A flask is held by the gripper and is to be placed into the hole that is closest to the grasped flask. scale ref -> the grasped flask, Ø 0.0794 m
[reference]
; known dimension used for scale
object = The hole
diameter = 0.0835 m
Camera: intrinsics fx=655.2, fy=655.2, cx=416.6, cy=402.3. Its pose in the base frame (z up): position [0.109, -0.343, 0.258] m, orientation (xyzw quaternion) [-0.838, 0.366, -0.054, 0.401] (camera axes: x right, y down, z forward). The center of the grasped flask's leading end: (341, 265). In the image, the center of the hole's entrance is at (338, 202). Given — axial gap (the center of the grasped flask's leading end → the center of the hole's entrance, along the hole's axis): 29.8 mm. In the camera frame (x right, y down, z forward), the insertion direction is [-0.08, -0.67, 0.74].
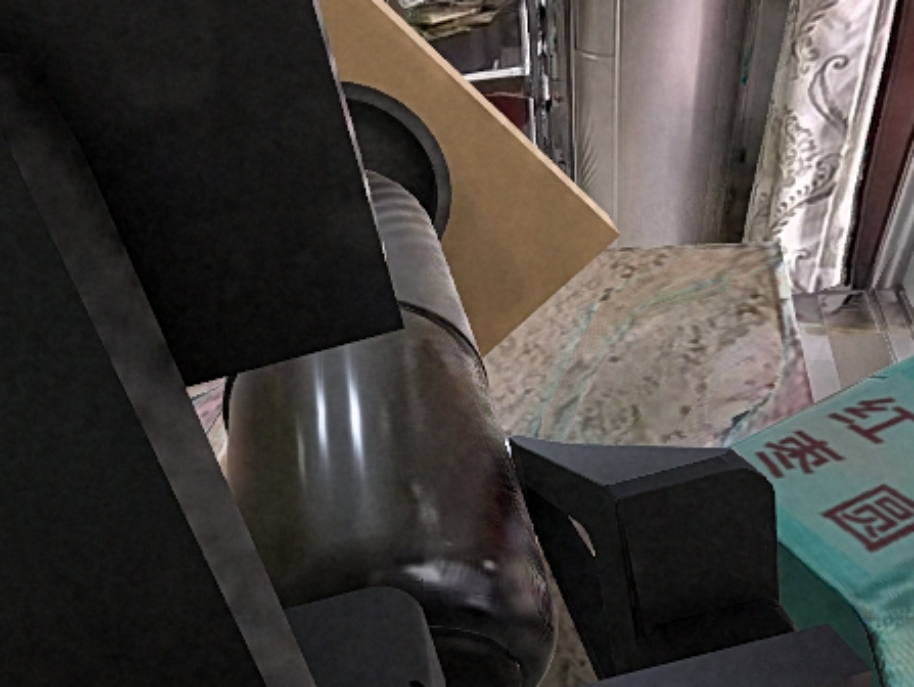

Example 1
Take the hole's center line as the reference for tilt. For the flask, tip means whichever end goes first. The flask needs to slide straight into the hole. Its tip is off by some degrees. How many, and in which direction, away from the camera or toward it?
4 degrees, away from the camera.
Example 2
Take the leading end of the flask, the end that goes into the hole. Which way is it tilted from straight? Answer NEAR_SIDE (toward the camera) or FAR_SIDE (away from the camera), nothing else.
FAR_SIDE
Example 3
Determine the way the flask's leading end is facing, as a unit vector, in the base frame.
[0.54, 0.84, -0.05]
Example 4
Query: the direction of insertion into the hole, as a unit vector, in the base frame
[0.61, 0.79, 0.00]
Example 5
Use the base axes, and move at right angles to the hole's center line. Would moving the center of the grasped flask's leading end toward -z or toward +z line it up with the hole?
+z
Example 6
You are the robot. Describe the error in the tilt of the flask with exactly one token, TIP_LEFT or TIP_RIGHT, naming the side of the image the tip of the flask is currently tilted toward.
TIP_LEFT
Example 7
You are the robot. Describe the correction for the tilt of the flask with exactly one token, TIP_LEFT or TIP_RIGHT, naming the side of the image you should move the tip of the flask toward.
TIP_RIGHT
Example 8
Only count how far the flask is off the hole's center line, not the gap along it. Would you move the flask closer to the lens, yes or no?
Yes
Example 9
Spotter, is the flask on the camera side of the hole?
No
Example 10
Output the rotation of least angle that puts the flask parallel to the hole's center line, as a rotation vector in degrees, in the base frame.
[2, -2, -4]
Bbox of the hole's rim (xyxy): [236, 97, 437, 287]
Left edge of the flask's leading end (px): (238, 264)
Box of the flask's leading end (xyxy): [239, 165, 439, 348]
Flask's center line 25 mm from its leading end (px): (345, 296)
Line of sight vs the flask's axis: 27 degrees
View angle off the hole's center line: 25 degrees
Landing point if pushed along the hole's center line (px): (341, 230)
